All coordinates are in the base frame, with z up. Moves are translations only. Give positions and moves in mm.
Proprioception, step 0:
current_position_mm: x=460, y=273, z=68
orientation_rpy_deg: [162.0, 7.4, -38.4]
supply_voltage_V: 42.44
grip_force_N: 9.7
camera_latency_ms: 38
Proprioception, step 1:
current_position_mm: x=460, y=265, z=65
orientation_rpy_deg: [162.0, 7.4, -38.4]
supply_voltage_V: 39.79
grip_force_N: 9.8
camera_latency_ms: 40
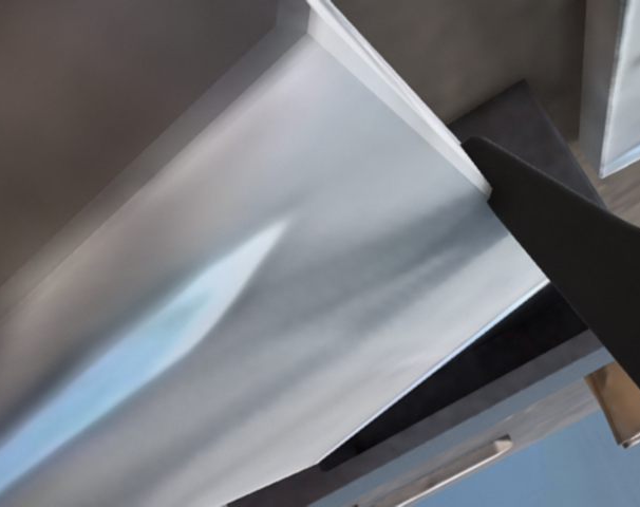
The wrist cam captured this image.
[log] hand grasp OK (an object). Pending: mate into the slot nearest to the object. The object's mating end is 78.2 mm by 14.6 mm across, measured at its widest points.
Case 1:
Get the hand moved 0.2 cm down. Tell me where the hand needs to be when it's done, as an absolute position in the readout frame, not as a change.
x=460, y=265, z=63
